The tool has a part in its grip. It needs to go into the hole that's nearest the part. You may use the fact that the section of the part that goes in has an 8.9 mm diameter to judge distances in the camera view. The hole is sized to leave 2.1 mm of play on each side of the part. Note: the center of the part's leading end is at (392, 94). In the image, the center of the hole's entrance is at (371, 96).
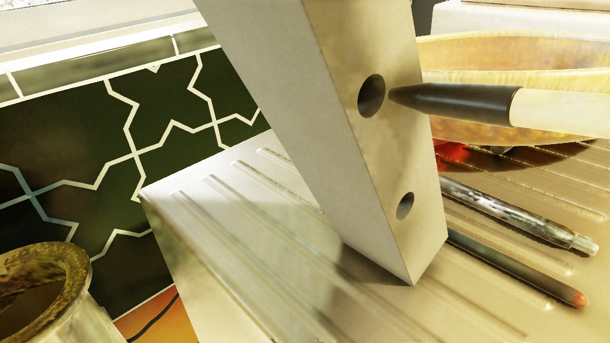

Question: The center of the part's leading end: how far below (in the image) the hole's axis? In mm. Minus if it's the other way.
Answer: -1.9
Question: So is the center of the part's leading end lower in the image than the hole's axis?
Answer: no
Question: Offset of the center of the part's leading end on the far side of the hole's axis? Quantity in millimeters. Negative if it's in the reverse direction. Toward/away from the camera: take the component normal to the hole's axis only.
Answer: 2.0
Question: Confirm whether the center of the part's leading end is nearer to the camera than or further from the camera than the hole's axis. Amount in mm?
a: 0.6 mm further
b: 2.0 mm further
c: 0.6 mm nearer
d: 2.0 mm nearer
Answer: b
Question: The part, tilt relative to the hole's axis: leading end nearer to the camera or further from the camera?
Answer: further
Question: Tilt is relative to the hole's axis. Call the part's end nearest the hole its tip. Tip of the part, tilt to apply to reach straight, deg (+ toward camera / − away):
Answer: 7°
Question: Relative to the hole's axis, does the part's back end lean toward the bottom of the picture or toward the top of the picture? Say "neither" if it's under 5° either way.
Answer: up
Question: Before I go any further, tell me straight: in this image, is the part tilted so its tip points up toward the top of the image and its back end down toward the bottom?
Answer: No
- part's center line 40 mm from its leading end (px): (550, 110)
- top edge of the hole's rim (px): (378, 73)
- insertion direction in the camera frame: [-0.68, -0.35, 0.64]
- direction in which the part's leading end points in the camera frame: [-0.62, -0.24, 0.75]
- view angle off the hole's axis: 55°
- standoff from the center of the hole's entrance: 5.1 mm
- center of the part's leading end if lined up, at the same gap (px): (386, 100)
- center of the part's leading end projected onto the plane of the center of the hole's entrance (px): (377, 90)
